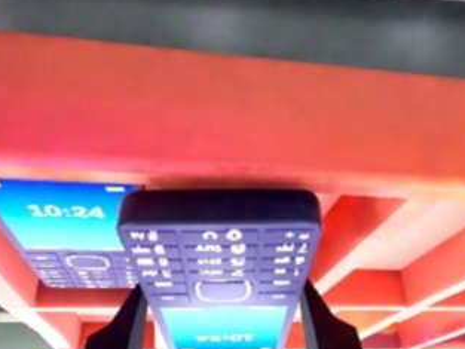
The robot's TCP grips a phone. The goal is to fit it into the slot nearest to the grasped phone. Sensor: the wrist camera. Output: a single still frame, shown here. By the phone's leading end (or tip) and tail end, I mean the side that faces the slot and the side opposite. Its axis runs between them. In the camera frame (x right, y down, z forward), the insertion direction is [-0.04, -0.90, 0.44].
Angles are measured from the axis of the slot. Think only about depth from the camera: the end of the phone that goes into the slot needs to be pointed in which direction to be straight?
Toward the camera
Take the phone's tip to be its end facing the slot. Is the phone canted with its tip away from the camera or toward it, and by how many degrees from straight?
Tip away from the camera, 7°
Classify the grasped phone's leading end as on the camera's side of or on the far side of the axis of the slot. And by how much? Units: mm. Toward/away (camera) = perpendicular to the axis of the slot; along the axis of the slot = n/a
14.6 mm to the camera's side
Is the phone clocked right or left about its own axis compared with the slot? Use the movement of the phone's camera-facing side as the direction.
left
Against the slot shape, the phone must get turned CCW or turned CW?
CW
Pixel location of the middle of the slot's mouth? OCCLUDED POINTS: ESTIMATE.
[259, 267]
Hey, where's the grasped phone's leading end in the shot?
[224, 280]
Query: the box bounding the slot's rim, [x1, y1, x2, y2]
[177, 187, 409, 306]
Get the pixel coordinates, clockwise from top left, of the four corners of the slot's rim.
[198, 187], [409, 197], [289, 306], [177, 305]
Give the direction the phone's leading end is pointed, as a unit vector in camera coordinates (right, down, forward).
[-0.02, -0.84, 0.54]
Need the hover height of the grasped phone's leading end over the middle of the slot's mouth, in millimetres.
9.4
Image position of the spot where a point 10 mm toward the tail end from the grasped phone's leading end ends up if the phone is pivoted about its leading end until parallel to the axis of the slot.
[225, 305]
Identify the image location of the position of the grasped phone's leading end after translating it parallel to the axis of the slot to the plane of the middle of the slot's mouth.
[224, 257]
